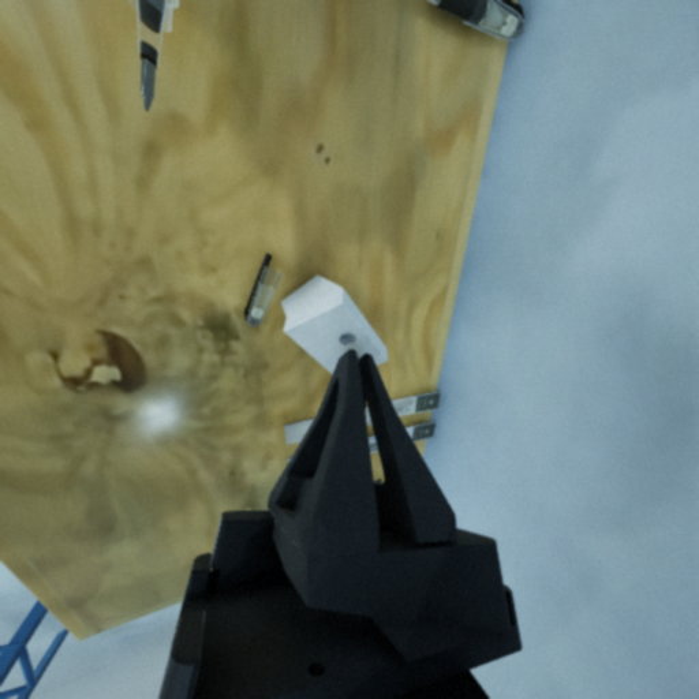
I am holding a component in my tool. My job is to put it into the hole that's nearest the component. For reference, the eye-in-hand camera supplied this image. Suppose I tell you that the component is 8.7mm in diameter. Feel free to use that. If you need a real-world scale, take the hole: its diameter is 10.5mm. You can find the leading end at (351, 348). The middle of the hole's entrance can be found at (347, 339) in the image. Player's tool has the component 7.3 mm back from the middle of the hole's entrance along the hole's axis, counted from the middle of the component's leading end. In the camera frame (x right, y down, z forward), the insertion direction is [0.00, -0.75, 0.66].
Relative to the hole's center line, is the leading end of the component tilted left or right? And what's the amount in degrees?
Hard to tell from this view: probably between 30 deg left and 0 deg. A closer look or another angle would help.

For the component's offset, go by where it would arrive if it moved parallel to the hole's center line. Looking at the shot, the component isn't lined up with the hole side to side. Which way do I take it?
Left

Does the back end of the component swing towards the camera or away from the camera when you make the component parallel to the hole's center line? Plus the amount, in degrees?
Can't tell exactly from this view: somewhere between 1 deg towards and 29 deg away. A closer look or another angle would help.

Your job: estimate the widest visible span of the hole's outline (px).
18 px

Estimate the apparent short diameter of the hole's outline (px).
12 px

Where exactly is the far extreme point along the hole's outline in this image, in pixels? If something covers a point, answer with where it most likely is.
(348, 345)

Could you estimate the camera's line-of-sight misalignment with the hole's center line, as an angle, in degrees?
47 deg

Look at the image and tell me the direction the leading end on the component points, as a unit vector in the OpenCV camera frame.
[-0.13, -0.57, 0.81]

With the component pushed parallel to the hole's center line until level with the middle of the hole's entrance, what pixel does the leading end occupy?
(351, 339)
